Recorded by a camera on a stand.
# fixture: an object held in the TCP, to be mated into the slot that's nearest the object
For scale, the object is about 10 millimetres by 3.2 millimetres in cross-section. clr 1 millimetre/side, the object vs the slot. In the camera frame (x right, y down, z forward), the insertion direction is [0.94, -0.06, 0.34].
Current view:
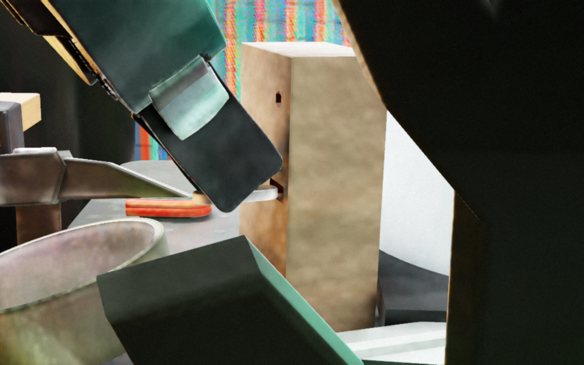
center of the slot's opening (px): (276, 190)

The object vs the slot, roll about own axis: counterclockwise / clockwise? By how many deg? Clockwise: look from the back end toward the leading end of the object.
counterclockwise, 7°

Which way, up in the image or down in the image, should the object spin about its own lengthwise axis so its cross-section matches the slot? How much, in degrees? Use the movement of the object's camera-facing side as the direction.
down, 7°

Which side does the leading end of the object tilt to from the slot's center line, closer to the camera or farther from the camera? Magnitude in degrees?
0°
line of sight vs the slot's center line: 71°
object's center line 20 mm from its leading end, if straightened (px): (207, 196)
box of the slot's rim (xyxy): [269, 177, 283, 204]

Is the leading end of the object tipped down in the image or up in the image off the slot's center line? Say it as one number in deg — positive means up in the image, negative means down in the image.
1
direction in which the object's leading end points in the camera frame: [0.94, -0.08, 0.34]
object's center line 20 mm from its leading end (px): (207, 197)
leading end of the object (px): (275, 191)
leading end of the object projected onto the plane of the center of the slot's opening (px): (282, 190)
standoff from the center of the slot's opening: 2 mm

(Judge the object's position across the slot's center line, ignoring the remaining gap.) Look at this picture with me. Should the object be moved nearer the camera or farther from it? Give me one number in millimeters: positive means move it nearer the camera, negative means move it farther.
-5 mm

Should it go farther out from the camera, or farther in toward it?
Farther out from the camera, 5 mm.
